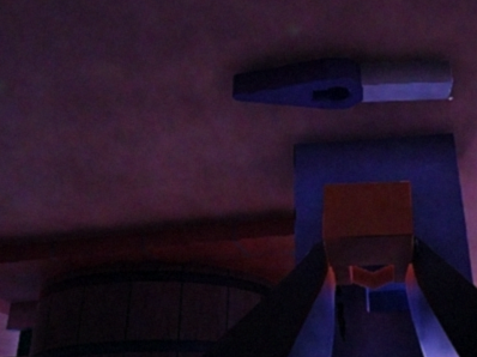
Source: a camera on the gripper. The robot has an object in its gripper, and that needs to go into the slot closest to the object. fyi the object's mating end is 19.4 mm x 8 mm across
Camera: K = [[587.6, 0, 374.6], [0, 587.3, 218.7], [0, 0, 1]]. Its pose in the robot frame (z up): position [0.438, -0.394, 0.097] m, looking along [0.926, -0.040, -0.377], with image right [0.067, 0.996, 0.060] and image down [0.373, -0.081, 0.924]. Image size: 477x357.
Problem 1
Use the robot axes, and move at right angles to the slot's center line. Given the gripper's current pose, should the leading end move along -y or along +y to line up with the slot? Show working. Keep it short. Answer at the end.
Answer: Move right ≈ 8.9 mm, along [0.04, 1.00, 0.06]
Move down in the image ≈ -0.9 mm, along [0.00, -0.06, 1.00]
y: 8.9 × 1.0 + -0.9 × -0.06 = 9.0 mm
=> +y
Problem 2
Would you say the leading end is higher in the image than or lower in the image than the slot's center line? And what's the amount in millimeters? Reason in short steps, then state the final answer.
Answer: Leading end at (373, 284), slot at (405, 290)
Gap along the axis ≈ 10.3 mm
Pushed straight in, it lands at (374, 293)
Its miss has a component of 2.8 px down in the image
Scale that way ≈ 3.33 px/mm
Offset = 2.8 / 3.33 = 0.8 mm
=> 0.8 mm lower
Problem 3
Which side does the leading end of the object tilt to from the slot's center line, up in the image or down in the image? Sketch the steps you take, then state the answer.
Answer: Leading end at (373, 284)
30 mm back along its center line: (369, 230)
If it were straight, that would be at (369, 248)
The difference has a component of 18.3 px up in the image
At about 4.08 px/mm, that's 18.3 / 4.08 = 4.5 mm
Its rear end leans asin(4.5 / 30) = 9° that way, so its leading end points down in the image
=> Down
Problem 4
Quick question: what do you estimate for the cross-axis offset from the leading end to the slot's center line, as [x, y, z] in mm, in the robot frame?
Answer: [0.3, 8.9, -0.3]
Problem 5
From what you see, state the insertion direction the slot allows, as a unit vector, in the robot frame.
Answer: [1.00, -0.04, 0.00]
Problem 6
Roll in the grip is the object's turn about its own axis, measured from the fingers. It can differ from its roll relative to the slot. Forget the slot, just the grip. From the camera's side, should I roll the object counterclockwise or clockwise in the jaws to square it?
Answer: counterclockwise
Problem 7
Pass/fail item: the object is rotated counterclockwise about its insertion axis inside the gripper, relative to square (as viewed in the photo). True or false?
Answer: False
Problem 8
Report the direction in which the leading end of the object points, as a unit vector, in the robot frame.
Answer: [0.99, -0.04, 0.15]
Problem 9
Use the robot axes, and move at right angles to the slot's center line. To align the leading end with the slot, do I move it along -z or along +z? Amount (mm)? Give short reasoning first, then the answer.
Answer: Move right ≈ 8.9 mm, along [0.04, 1.00, 0.06]
Move down in the image ≈ -0.9 mm, along [0.00, -0.06, 1.00]
z: 8.9 × 0.06 + -0.9 × 1.0 = -0.4 mm
=> 0.4 mm -z
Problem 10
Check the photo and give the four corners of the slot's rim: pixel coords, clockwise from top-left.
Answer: (365, 275), (441, 269), (445, 307), (367, 312)
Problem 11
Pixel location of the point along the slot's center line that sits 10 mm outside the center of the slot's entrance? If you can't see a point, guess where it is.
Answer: (405, 281)
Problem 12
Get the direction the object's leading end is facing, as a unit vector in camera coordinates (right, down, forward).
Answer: [0.03, 0.51, 0.86]
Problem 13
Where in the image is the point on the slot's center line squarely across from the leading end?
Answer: (405, 281)
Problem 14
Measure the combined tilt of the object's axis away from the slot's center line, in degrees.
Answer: 9
